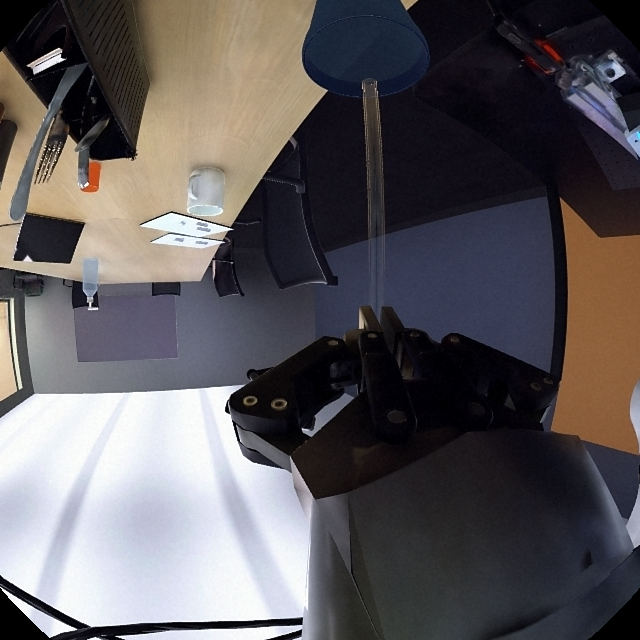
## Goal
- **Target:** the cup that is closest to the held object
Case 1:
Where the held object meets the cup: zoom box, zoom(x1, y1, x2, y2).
zoom(260, 0, 480, 220)
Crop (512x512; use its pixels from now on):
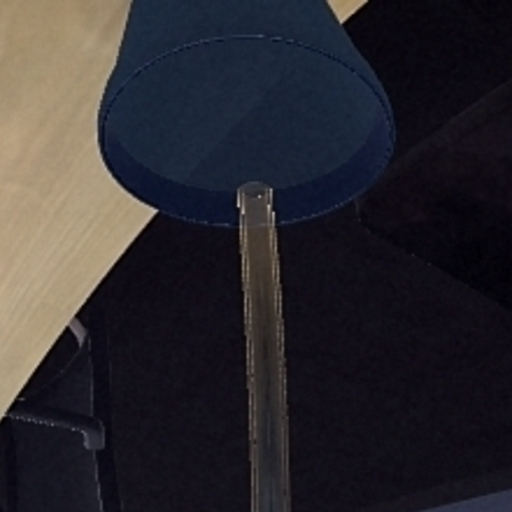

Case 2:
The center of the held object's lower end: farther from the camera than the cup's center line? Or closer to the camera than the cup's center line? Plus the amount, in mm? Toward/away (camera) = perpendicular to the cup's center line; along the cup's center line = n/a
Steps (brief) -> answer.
Leading end at (254, 189), cup at (247, 144)
Gap along the axis ≈ 17.0 mm
Pushed straight in, it lands at (249, 152)
Its miss has a component of 8.2 px farther from the camera
Scale that way ≈ 2.24 px/mm
Offset = 8.2 / 2.24 = 3.7 mm
So: Farther, 3.7 mm

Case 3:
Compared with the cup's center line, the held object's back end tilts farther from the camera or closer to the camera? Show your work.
If it were straight, the held object would be seen about 47° from end-on
It's seen about 55° from end-on
Its back end leans 55 - 47 = 8° farther from the camera, so its leading end points closer to the camera
So: Farther

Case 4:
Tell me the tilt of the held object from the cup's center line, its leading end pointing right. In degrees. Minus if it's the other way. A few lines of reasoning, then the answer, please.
Leading end at (254, 189)
50 mm back along its center line: (264, 339)
If it were straight, that would be at (268, 328)
The difference has a component of 4.2 px left
At about 3.92 px/mm, that's 4.2 / 3.92 = 1.1 mm
Its back end leans asin(1.1 / 50) = 1° that way, so its leading end points right
So: 1

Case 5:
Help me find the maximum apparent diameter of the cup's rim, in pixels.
286 px

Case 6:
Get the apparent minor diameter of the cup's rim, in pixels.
184 px

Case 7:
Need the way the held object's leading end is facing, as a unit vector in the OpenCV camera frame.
[-0.01, -0.98, -0.20]
